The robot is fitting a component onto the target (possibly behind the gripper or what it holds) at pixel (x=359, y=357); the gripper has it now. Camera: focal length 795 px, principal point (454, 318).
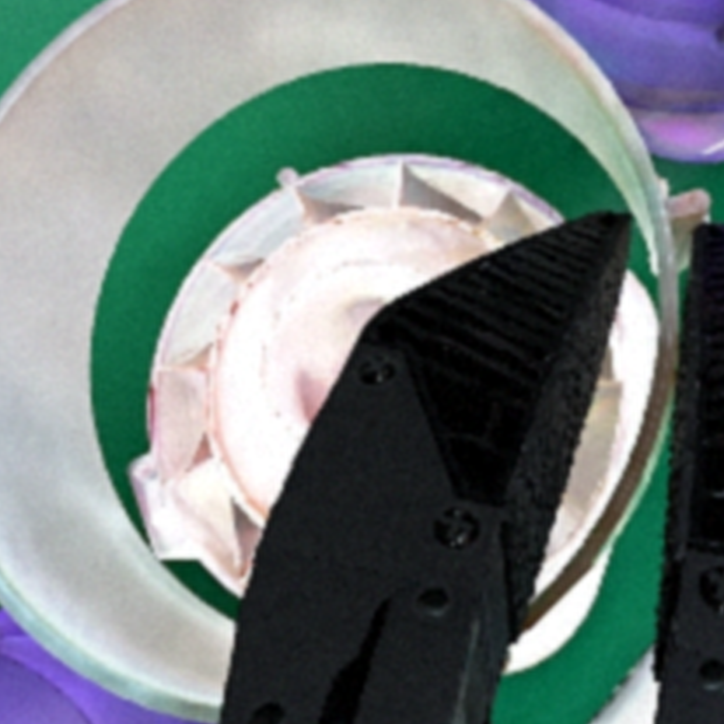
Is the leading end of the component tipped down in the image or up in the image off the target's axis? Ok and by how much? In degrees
8° up

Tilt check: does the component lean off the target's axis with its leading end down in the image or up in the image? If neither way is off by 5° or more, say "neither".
up

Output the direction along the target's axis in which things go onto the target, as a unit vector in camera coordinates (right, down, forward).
[0.15, 0.30, 0.94]

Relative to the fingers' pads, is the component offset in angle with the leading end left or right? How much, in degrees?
5° left

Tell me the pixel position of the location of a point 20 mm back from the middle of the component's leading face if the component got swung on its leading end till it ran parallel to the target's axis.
(330, 313)

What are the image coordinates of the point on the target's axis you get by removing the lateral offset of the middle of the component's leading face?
(331, 331)

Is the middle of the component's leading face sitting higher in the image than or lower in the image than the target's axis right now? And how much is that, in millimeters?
2.8 mm lower

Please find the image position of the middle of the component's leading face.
(359, 342)

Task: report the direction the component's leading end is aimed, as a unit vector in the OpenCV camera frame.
[0.18, 0.16, 0.97]

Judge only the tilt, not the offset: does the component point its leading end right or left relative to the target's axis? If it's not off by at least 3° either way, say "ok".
ok

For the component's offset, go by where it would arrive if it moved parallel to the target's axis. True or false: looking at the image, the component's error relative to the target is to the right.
True

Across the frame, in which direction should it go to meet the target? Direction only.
left

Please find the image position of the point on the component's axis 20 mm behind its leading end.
(327, 328)

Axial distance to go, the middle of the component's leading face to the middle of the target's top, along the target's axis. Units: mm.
21.8 mm

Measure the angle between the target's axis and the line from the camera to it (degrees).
21
